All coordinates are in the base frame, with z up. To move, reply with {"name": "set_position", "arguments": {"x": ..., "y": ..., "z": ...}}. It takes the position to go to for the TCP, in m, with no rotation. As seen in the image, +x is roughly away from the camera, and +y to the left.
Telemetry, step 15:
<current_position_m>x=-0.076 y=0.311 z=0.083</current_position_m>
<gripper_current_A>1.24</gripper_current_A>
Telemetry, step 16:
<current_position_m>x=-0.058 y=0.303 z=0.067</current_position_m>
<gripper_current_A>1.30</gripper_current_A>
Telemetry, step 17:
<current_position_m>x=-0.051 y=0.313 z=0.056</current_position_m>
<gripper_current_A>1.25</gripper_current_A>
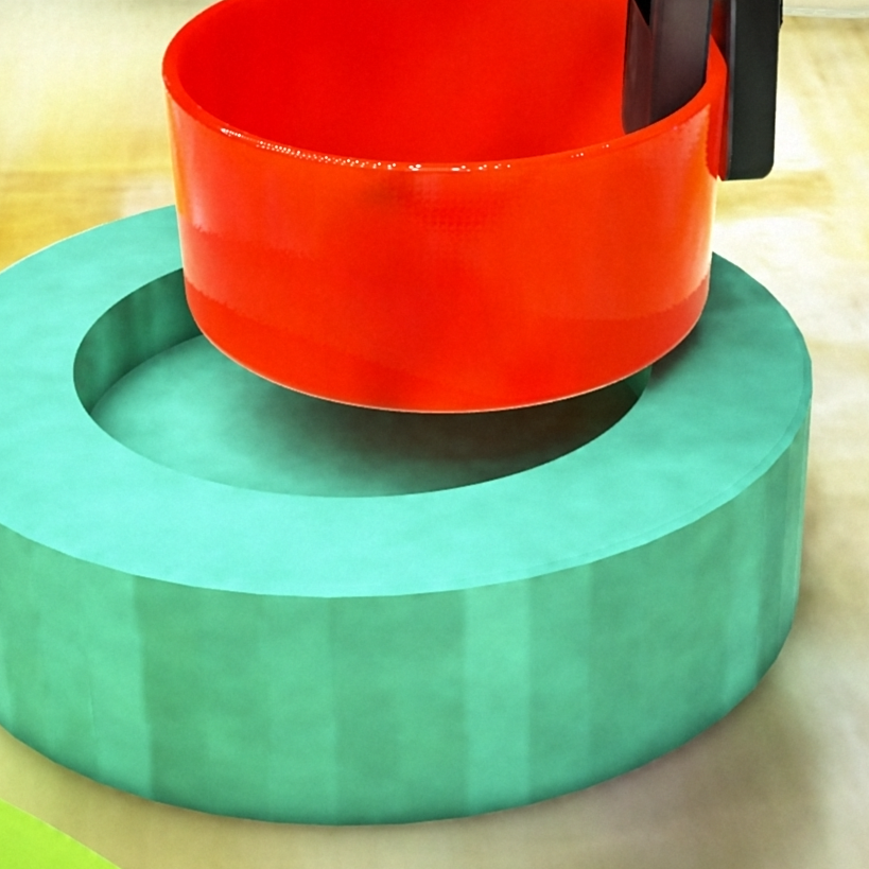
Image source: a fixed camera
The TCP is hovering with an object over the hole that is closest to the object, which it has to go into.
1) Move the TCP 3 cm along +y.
{"name": "set_position", "arguments": {"x": -0.051, "y": 0.343, "z": 0.056}}
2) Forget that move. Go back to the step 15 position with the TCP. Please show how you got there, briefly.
Now at x=-0.051 y=0.313 z=0.056
Move by x=-0.025 y=-0.002 z=0.027
x: -0.051 - 0.025 = -0.076
y: 0.313 - 0.002 = 0.311
z: 0.056 + 0.027 = 0.083
Answer: {"name": "set_position", "arguments": {"x": -0.076, "y": 0.311, "z": 0.083}}
